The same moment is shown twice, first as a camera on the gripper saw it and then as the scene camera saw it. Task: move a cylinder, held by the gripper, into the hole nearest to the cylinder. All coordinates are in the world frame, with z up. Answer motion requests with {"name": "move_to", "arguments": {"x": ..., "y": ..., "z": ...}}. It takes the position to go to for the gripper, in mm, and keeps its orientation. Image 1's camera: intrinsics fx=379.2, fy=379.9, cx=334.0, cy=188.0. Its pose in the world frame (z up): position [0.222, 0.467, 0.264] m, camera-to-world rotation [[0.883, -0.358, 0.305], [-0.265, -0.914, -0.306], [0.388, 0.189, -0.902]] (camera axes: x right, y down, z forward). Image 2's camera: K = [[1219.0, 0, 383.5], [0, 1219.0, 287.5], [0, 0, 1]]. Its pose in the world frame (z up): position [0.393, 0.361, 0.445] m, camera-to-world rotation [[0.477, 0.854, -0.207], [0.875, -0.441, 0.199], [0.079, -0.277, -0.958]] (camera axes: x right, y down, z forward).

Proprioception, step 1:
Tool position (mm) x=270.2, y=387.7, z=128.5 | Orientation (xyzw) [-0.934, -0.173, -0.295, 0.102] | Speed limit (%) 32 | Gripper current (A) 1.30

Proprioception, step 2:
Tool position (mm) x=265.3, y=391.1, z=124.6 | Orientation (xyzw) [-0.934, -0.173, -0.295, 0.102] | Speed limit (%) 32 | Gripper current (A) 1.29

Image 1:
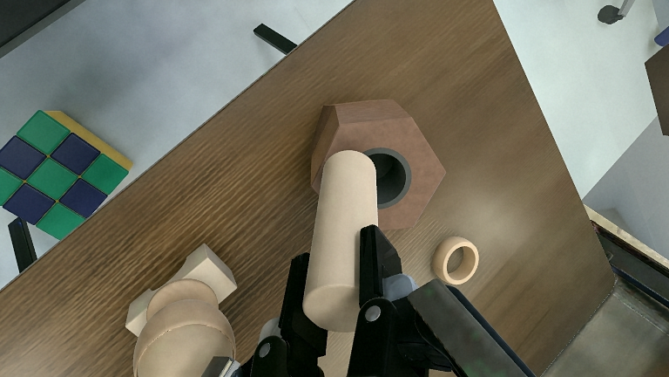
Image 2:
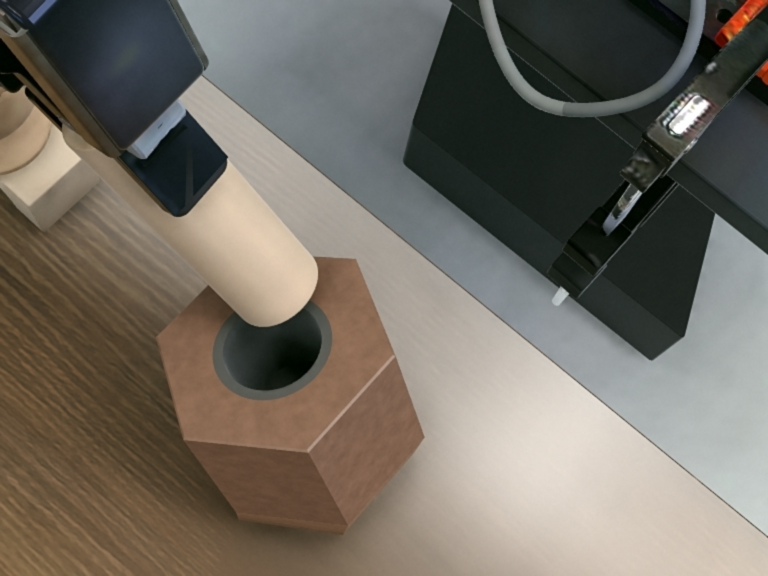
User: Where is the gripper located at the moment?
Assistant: x=265.3, y=391.1, z=124.6
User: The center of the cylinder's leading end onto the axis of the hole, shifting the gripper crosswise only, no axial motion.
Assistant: {"name": "move_to", "arguments": {"x": 279.5, "y": 380.4, "z": 129.5}}
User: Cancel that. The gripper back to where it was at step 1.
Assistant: {"name": "move_to", "arguments": {"x": 270.2, "y": 387.7, "z": 128.5}}
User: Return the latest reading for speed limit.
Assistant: 32%
